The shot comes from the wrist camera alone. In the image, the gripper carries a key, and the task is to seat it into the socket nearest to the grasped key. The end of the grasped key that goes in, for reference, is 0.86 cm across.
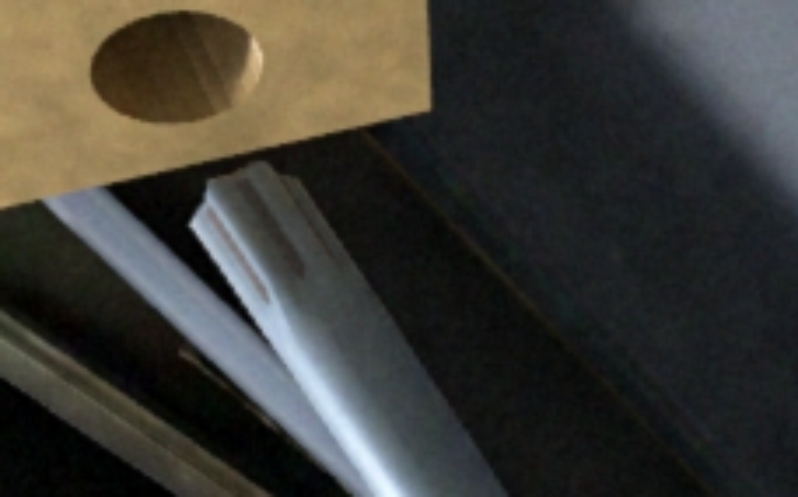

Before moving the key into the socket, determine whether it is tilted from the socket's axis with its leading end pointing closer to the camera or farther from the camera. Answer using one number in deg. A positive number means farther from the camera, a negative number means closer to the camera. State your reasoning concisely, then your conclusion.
Leading end at (240, 193)
10 mm back along its center line: (321, 314)
If it were straight, that would be at (300, 322)
The difference has a component of 1.0 px farther from the camera
At about 6.33 px/mm, that's 1.0 / 6.33 = 0.2 mm
Its rear end leans asin(0.2 / 10) = 1° that way, so its leading end points closer to the camera
So: -1
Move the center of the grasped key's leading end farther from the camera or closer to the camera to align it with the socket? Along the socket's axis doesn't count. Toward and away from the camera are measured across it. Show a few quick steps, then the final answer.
Leading end at (240, 193), socket at (179, 70)
Gap along the axis ≈ 8.2 mm
Pushed straight in, it lands at (189, 86)
Its miss has a component of 18.3 px farther from the camera
Scale that way ≈ 9.65 px/mm
Offset = 18.3 / 9.65 = 1.9 mm
So: closer
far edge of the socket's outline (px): (202, 120)
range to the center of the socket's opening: 11.2 cm
